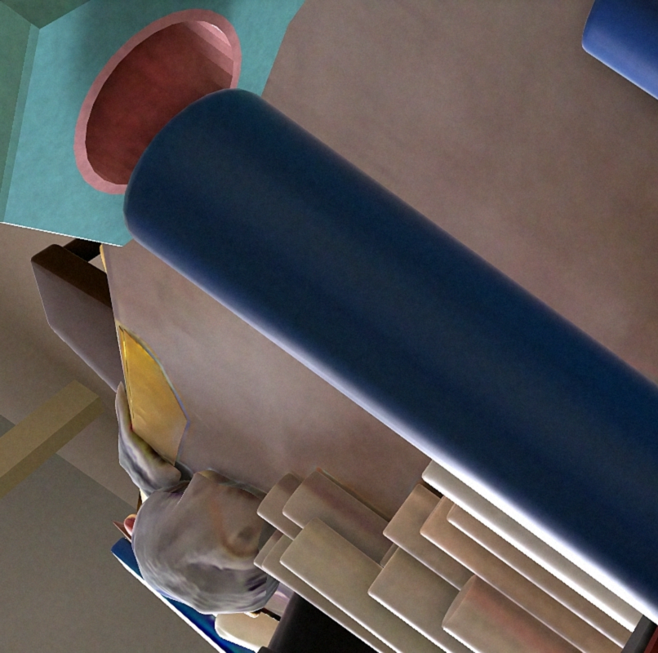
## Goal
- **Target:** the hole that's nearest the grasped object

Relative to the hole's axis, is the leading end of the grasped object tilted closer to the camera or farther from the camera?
Farther
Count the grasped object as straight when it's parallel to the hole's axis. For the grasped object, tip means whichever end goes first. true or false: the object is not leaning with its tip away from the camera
false
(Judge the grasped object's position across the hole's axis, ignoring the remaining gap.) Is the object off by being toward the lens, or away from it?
Toward the lens, 2 mm.
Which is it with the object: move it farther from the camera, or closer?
Move it farther from the camera, 2 mm.
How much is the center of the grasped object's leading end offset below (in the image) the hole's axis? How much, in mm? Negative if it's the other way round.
4
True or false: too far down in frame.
True
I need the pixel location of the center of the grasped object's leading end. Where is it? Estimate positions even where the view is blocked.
(196, 166)
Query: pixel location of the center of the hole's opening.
(165, 106)
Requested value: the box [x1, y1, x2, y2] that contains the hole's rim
[85, 21, 233, 184]
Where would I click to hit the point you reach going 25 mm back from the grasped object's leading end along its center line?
(359, 285)
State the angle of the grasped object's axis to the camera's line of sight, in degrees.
62
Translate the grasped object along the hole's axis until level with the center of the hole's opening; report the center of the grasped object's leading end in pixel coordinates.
(140, 125)
